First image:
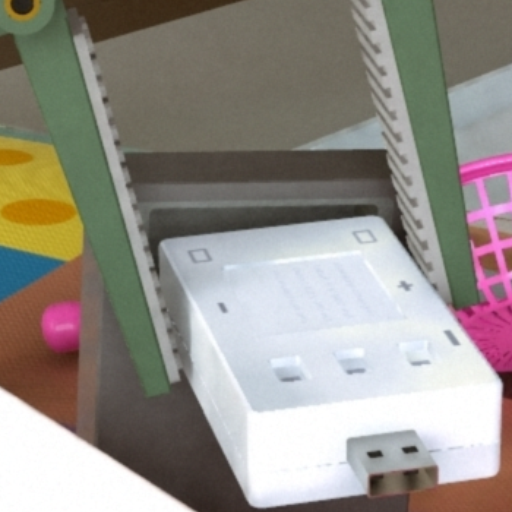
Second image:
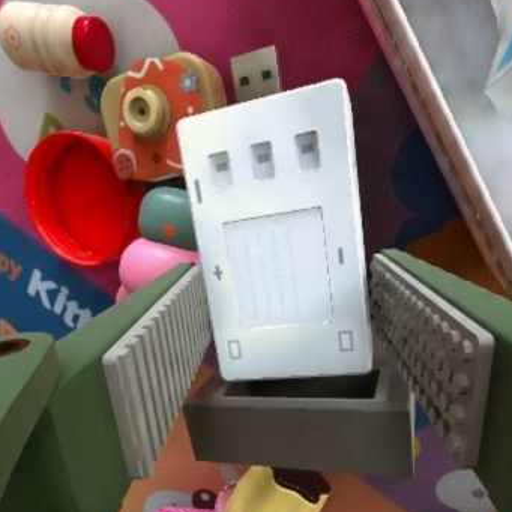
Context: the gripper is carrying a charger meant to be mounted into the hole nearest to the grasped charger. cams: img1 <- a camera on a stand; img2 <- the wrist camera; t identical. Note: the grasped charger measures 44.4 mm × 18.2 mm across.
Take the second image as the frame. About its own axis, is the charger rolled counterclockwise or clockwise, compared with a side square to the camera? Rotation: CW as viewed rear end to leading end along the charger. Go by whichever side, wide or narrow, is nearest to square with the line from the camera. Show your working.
Across its leading end, its midline runs from (231, 372) to (372, 364)
Square to the camera, that would run from (228, 377) to (370, 359)
So it's rolled about 13° clockwise
So: Clockwise
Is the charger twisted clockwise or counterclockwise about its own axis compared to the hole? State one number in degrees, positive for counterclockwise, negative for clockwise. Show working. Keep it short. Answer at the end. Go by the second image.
Across its leading end, its midline runs from (231, 372) to (372, 364)
Matched to the hole, that would run from (233, 370) to (372, 366)
So it's rolled about 5° counterclockwise
So: +5
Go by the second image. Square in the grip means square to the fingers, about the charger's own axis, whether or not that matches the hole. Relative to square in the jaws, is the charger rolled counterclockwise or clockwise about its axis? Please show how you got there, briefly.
Across its leading end, its midline runs from (231, 372) to (372, 364)
Square in the fingers, that would run from (228, 377) to (370, 359)
So it's rolled about 13° clockwise
So: Clockwise
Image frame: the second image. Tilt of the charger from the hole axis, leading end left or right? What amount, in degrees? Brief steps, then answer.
Leading end at (298, 368)
50 mm back along its center line: (275, 198)
If it were straight, that would be at (273, 198)
The difference has a component of 1.8 px right
At about 3.68 px/mm, that's 1.8 / 3.68 = 0.5 mm
Its rear end leans asin(0.5 / 50) = 1° that way, so its leading end points left
So: 1° left
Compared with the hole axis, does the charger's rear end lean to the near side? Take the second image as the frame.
No
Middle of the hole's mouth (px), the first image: (262, 253)
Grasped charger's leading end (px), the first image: (269, 268)
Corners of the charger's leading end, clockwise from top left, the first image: (157, 237), (379, 212), (378, 297), (159, 323)
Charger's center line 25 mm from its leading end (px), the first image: (303, 323)
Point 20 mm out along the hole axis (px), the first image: (287, 288)
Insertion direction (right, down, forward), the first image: [-0.21, -0.32, 0.92]
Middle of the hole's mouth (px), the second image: (300, 382)
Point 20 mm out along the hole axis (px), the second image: (291, 320)
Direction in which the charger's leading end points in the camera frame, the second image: [0.15, 0.96, 0.23]
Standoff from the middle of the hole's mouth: 3.9 mm
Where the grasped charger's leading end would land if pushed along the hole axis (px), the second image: (300, 380)
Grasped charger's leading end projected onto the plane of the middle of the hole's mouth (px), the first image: (265, 261)
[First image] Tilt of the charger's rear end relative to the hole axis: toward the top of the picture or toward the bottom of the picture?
Down
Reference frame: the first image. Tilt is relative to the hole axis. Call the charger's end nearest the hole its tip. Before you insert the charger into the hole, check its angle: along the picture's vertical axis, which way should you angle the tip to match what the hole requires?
Down
